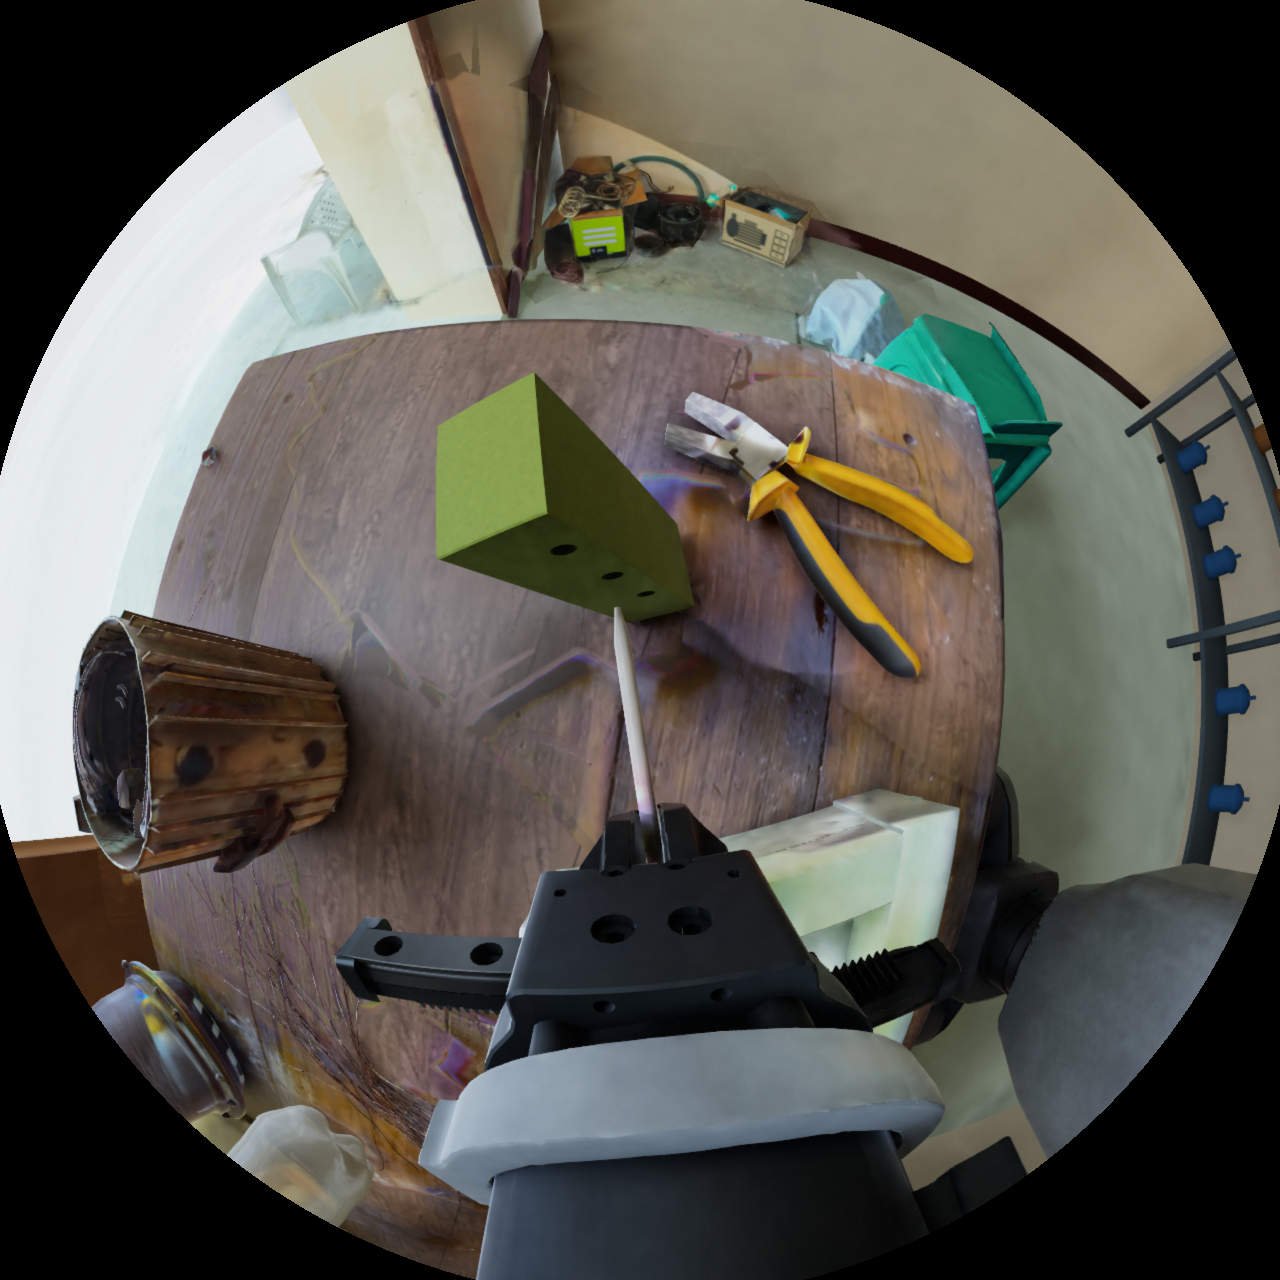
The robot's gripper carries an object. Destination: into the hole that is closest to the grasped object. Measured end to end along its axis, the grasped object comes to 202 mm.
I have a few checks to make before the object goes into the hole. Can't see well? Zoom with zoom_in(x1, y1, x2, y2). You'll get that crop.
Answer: zoom_in(540, 530, 680, 670)
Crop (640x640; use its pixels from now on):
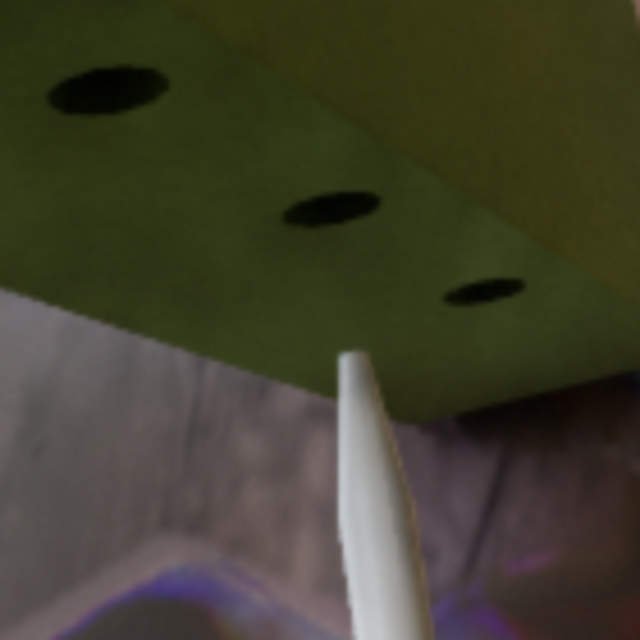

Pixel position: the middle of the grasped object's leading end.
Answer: (353, 355)

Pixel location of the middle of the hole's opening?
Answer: (331, 209)

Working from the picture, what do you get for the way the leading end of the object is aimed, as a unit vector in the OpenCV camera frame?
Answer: [-0.16, -0.96, 0.24]

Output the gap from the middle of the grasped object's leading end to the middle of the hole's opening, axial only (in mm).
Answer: 11.9 mm

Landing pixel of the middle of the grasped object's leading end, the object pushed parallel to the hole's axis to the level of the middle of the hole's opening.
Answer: (328, 203)

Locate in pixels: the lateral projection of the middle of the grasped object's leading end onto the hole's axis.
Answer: (356, 359)

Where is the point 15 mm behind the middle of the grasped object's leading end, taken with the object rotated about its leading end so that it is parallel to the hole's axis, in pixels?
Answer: (386, 553)

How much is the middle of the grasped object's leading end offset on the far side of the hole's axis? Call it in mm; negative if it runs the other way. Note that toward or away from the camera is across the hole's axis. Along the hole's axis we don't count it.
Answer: -1.6
